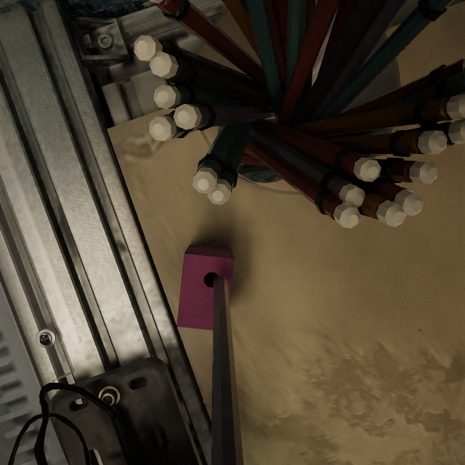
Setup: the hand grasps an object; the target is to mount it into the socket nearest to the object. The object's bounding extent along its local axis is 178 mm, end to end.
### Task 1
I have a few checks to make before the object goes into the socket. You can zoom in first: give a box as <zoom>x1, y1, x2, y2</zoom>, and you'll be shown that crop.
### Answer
<zoom>180, 250, 280, 350</zoom>
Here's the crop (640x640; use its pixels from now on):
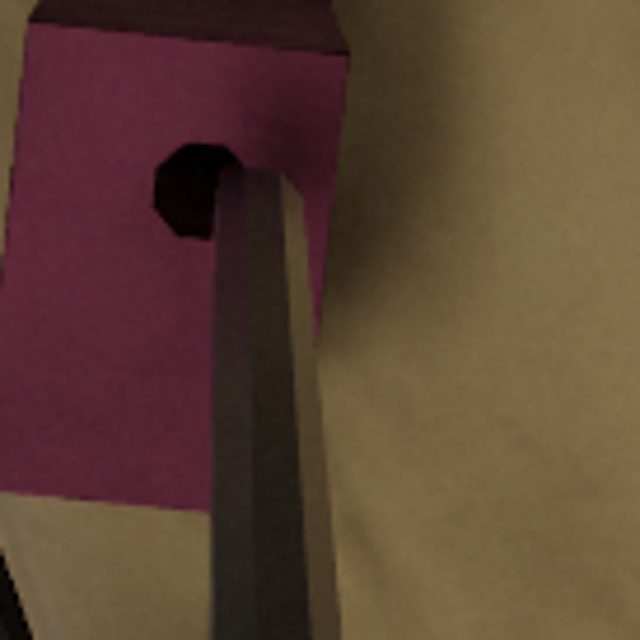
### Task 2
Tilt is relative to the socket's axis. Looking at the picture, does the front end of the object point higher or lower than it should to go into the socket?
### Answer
higher
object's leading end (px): (257, 207)
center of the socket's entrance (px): (202, 191)
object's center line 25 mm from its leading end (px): (261, 302)
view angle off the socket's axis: 8 degrees
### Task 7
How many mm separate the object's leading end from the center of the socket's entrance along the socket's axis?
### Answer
Hard to tell when looking along the axis: about 1 to 28 mm. A side view would help.
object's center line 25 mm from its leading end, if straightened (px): (261, 261)
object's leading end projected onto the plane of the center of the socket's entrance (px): (256, 192)
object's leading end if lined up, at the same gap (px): (201, 206)
